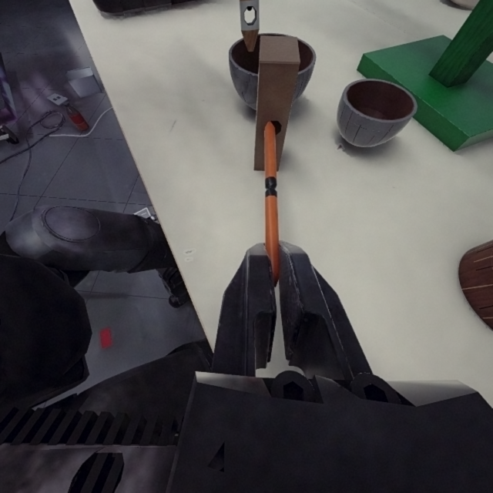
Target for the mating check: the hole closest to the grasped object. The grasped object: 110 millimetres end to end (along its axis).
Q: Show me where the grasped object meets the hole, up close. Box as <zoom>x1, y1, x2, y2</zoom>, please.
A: <zoom>210, 60, 310, 160</zoom>
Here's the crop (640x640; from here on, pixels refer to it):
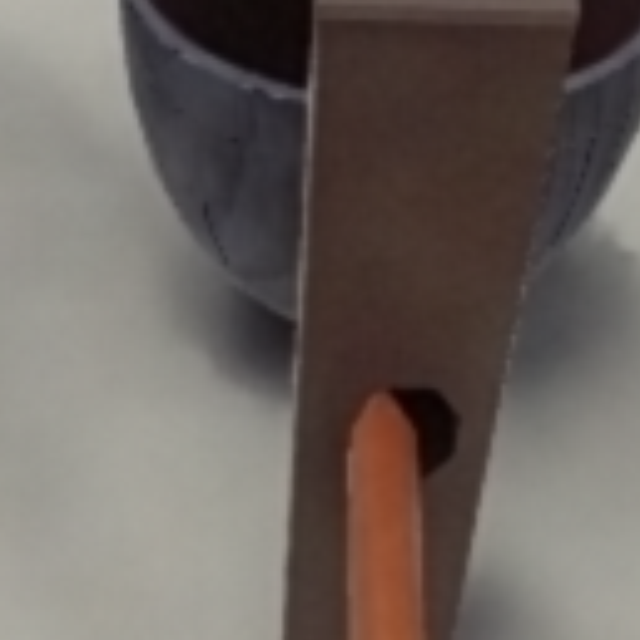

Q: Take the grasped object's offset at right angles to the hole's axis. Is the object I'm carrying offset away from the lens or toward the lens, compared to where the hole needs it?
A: It's offset toward the lens.

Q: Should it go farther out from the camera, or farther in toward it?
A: Farther out from the camera, 5.6 mm.

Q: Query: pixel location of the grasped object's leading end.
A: [381, 403]

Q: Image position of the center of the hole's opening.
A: [407, 435]

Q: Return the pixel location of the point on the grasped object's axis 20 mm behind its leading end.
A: [384, 541]

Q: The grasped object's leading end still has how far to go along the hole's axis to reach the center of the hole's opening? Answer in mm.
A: 2.6 mm

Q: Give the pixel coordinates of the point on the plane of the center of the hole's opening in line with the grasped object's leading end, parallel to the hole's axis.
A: [381, 387]

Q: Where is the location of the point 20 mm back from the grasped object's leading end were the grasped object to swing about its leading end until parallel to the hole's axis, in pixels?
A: [382, 537]

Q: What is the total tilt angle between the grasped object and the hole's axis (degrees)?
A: 1
